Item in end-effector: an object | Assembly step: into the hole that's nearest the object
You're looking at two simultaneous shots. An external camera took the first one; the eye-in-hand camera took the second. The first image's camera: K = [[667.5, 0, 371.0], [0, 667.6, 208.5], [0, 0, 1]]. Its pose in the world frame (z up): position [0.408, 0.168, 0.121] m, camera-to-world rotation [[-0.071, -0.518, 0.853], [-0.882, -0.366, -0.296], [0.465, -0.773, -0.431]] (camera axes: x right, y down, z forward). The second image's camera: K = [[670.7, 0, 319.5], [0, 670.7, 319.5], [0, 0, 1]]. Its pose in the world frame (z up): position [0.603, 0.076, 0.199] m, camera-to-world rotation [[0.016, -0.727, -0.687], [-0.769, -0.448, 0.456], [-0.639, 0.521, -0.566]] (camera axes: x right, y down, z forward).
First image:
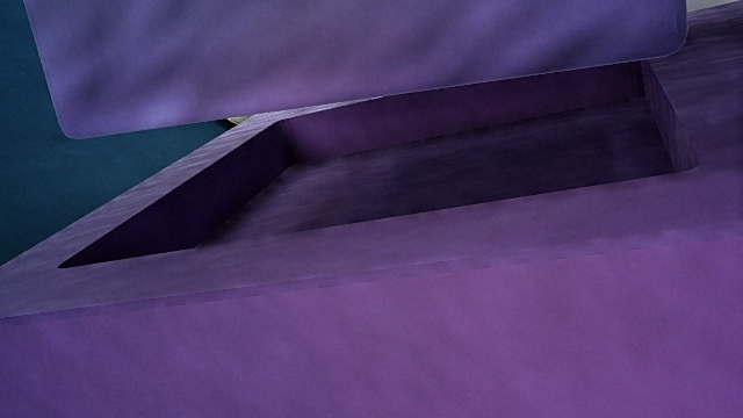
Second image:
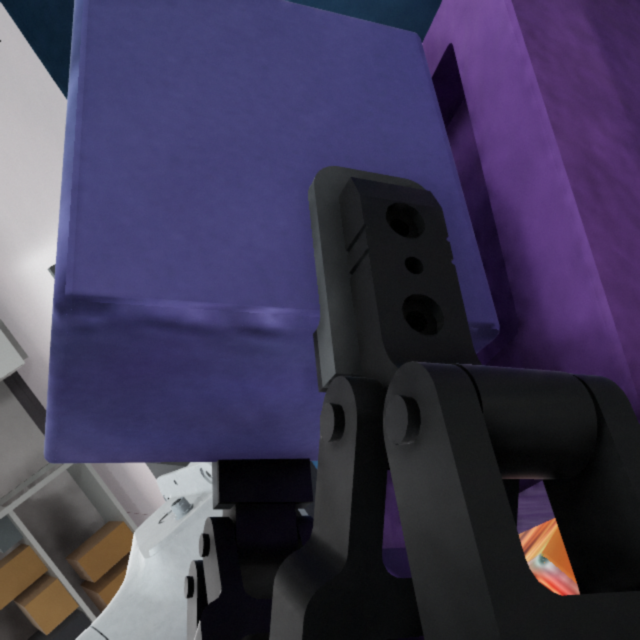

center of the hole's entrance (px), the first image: [397, 133]
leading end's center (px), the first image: [404, 70]
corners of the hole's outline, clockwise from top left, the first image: [50, 270], [277, 120], [636, 39], [704, 168]
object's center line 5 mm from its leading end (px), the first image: [399, 37]
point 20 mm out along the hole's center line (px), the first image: [363, 3]
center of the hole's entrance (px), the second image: [410, 267]
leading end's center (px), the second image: [383, 263]
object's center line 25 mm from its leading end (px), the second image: [280, 252]
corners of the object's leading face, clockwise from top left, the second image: [425, 33], [509, 335], [347, 461], [313, 224]
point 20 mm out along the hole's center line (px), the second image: [331, 258]
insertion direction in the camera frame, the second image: [0.96, 0.09, 0.26]
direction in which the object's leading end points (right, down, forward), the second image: [0.93, 0.06, 0.37]
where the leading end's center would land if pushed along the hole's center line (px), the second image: [417, 267]
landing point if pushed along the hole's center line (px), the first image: [418, 124]
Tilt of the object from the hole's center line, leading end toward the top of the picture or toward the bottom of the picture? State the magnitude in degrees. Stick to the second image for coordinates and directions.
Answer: 1 degree up
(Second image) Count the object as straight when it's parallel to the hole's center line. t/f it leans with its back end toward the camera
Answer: true
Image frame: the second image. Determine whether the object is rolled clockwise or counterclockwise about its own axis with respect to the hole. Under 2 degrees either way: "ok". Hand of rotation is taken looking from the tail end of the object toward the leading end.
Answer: ok
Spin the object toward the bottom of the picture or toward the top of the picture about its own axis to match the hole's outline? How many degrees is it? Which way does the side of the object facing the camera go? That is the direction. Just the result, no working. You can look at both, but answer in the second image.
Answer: 1 degree up
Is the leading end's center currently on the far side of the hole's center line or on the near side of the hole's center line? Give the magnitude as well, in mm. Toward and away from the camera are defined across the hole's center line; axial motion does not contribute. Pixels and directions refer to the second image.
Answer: 4.5 mm to the near side
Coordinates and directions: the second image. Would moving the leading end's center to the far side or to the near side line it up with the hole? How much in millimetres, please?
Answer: 4.5 mm to the far side
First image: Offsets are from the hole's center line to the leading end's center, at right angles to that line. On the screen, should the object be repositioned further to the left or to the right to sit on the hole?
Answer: It should be repositioned further to the left.
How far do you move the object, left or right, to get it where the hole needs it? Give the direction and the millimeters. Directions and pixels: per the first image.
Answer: 3.5 mm left
